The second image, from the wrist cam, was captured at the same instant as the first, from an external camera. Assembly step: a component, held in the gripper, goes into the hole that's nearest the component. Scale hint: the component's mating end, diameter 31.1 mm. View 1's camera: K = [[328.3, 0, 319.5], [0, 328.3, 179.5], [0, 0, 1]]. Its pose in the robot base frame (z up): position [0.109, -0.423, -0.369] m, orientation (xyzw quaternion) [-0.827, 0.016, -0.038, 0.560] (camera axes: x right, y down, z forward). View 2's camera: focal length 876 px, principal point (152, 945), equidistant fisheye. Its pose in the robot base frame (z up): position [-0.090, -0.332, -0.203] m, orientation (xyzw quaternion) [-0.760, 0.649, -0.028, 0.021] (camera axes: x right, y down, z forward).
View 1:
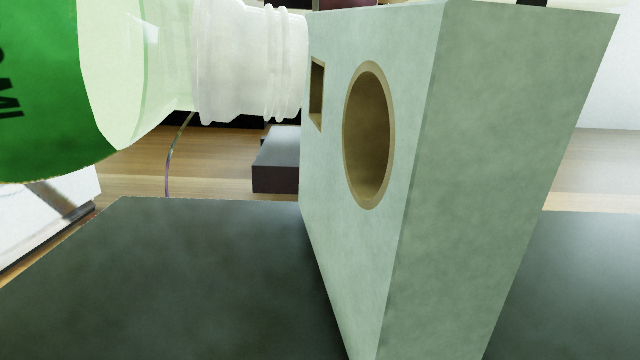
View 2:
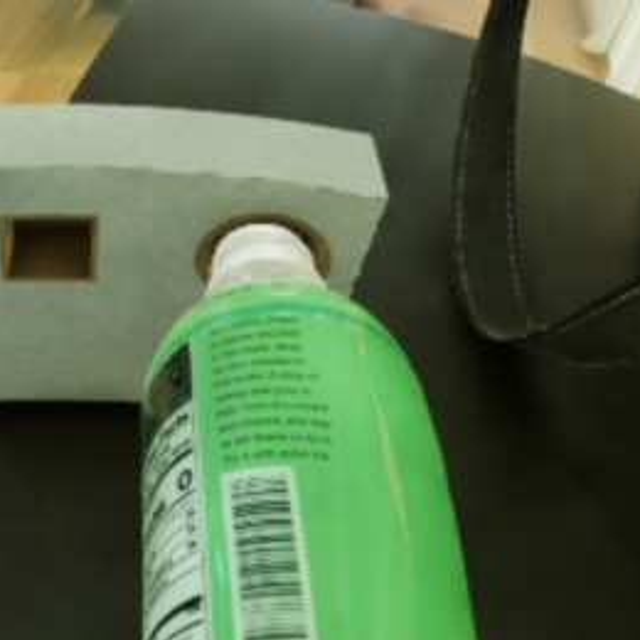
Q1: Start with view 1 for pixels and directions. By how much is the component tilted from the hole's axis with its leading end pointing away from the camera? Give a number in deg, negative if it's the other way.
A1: 1
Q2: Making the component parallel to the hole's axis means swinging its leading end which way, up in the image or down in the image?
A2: up
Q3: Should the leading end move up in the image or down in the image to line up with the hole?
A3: down
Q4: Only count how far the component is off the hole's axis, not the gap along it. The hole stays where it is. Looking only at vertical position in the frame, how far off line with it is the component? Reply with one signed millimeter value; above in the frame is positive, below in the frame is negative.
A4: +17.7 mm
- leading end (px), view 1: (297, 69)
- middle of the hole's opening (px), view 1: (362, 137)
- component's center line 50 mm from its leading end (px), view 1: (75, 40)
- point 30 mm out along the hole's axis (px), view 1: (254, 138)
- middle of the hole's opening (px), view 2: (263, 261)
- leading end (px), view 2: (260, 258)
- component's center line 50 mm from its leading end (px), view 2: (276, 373)
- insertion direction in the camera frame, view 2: [0.00, -1.00, 0.07]
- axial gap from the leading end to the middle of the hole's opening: 18.2 mm
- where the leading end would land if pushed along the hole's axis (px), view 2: (256, 219)
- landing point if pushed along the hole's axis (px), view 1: (363, 71)
